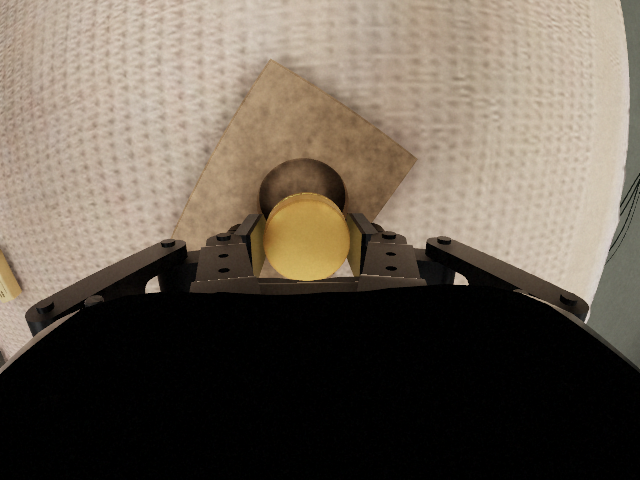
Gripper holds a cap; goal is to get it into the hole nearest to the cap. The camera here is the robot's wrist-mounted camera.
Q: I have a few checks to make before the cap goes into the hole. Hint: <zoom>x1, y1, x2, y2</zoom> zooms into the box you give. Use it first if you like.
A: <zoom>170, 80, 410, 320</zoom>
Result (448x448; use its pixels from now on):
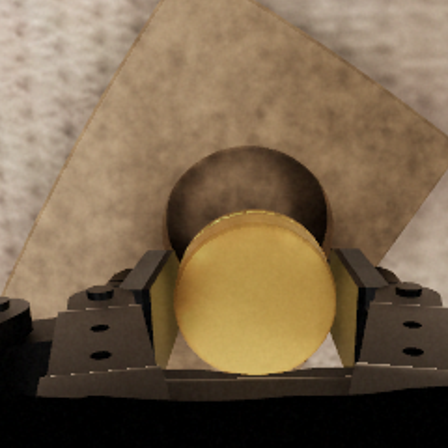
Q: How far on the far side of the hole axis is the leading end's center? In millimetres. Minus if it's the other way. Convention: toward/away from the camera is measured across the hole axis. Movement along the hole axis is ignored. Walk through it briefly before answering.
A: Leading end at (253, 283), hole at (247, 232)
Gap along the axis ≈ 3.6 mm
Pushed straight in, it lands at (253, 278)
Its miss has a component of 46.9 px further from the camera
Scale that way ≈ 3.56 px/mm
Offset = 46.9 / 3.56 = 13.2 mm
=> 13.2
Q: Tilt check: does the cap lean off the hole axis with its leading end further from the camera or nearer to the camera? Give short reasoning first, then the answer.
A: If it were straight, the cap would be seen about 21° from end-on
It's seen about 17° from end-on
Its back end leans 21 - 17 = 4° nearer to the camera, so its leading end points further from the camera
=> Further
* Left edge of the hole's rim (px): (162, 240)
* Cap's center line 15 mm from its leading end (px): (255, 301)
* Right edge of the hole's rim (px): (333, 224)
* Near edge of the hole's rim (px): (240, 146)
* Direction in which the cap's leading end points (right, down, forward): [-0.07, -0.32, 0.95]
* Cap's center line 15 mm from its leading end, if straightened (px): (255, 306)
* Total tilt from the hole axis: 4°
